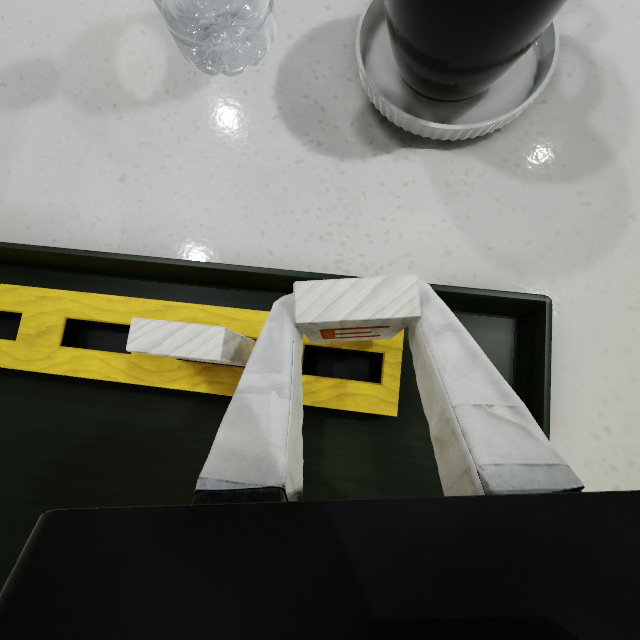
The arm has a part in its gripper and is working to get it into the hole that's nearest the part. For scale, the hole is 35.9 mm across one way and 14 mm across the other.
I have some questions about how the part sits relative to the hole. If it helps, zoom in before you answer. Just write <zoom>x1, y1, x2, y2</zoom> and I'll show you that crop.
<zoom>230, 210, 410, 390</zoom>
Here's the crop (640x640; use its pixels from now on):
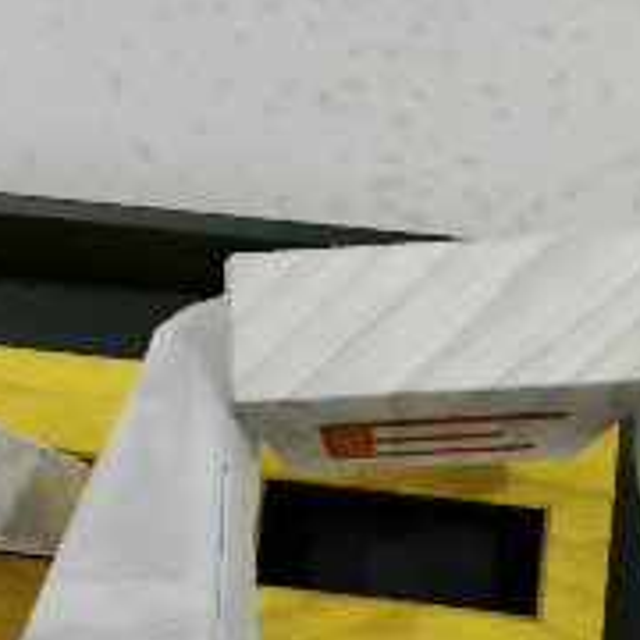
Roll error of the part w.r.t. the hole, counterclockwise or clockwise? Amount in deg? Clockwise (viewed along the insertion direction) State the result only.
counterclockwise, 9°
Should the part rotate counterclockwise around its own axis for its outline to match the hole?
no
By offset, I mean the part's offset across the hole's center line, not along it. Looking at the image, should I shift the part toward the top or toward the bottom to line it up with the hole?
Shift it toward the bottom of the image.
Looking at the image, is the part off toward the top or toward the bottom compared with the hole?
It's off toward the top of the image.
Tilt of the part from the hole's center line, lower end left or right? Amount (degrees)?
left, 1°
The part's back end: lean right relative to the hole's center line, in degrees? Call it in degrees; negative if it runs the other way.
1
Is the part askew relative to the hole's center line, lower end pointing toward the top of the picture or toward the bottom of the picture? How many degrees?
up, 1°
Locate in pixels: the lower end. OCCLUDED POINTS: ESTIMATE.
(428, 415)
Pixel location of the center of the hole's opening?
(398, 546)
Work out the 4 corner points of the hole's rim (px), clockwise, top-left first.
(263, 473), (549, 505), (538, 620), (249, 586)
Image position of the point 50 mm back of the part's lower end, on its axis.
(446, 331)
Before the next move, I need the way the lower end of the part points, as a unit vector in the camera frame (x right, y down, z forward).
[0.05, 0.15, 0.99]
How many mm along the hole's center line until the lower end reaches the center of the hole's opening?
Hard to tell when looking along the axis: roughly 8 to 26 mm. A look from the side would help.
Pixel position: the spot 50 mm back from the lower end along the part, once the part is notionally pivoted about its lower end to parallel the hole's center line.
(440, 324)
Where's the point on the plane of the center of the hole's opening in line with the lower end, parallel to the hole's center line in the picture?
(426, 430)
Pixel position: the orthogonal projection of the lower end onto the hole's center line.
(398, 540)
